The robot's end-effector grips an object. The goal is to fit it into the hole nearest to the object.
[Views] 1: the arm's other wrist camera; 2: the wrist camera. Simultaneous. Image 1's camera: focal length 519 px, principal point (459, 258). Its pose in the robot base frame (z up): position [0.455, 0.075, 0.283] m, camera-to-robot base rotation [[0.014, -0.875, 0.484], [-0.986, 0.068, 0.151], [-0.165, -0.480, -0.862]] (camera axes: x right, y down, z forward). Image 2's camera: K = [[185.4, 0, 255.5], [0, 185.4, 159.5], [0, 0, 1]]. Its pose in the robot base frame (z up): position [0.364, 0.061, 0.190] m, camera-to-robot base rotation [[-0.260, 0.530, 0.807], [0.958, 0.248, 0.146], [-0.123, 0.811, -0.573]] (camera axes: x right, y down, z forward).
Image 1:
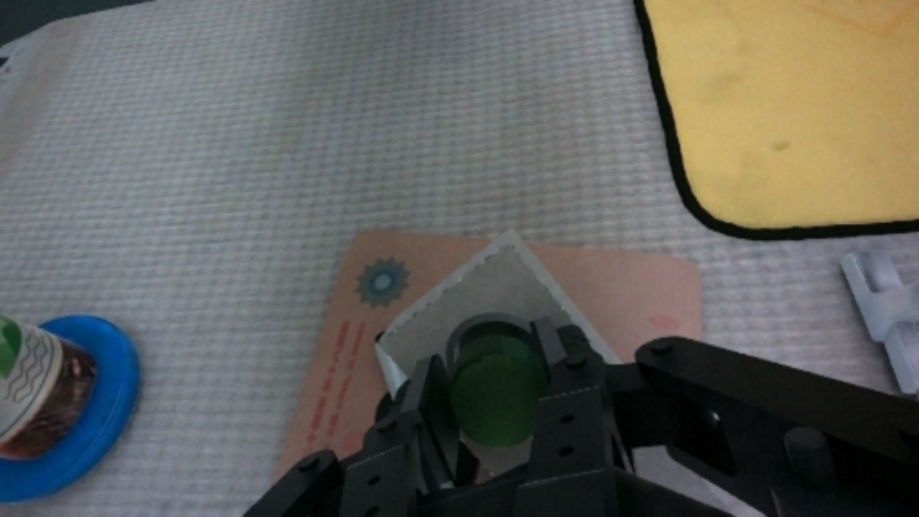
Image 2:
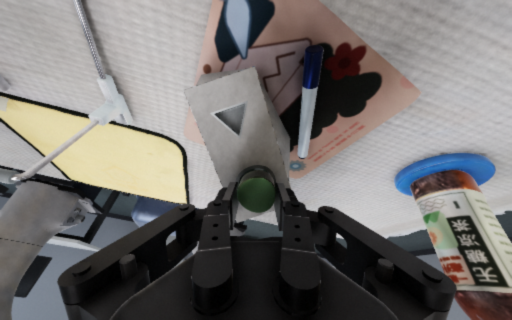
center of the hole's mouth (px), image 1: (498, 363)
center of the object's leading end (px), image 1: (497, 377)
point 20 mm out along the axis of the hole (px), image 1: (494, 391)
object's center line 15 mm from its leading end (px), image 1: (498, 398)
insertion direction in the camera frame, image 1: [0.13, -0.23, 0.96]
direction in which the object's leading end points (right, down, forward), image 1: [0.05, -0.18, 0.98]
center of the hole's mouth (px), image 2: (256, 184)
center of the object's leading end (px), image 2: (257, 186)
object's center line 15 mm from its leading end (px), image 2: (257, 193)
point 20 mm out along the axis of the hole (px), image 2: (258, 194)
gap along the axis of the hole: 7.2 mm
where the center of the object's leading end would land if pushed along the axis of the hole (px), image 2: (256, 182)
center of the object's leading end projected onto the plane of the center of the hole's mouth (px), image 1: (498, 367)
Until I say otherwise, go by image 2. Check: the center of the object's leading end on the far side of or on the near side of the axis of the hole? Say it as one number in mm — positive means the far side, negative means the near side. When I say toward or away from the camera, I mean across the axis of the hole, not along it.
-1.6
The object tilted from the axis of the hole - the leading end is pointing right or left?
right
